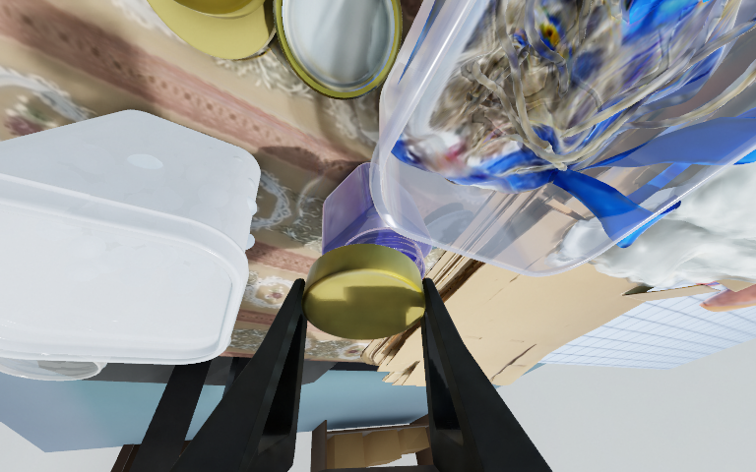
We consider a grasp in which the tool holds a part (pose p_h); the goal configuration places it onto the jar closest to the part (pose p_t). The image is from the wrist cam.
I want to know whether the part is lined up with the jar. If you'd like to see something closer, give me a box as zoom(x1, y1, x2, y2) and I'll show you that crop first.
zoom(210, 70, 460, 320)
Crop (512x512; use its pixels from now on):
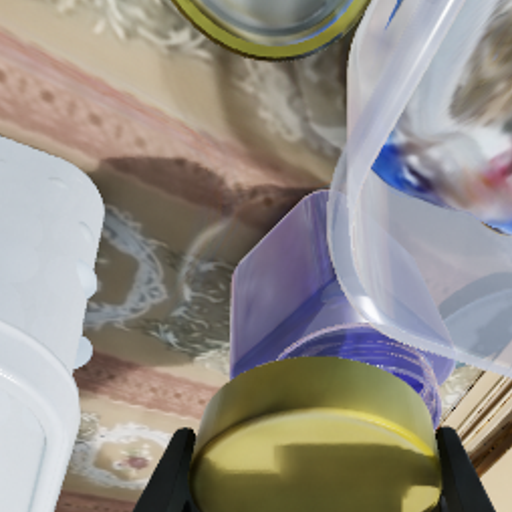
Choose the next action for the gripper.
Tilt the part's rear end 7 degrees right and 2 degrees to the far side, pivoting on its leading end. Shift the part 11.5 mm right and 19.7 mm to the far side. Then push it straight on.
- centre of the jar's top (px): (358, 427)
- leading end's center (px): (317, 440)
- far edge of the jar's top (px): (364, 474)
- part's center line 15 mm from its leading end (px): (316, 493)
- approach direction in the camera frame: [-0.15, -0.67, 0.73]
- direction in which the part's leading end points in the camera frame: [-0.03, -0.65, 0.76]
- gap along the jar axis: 16.5 mm
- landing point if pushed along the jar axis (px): (310, 391)
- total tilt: 7 degrees
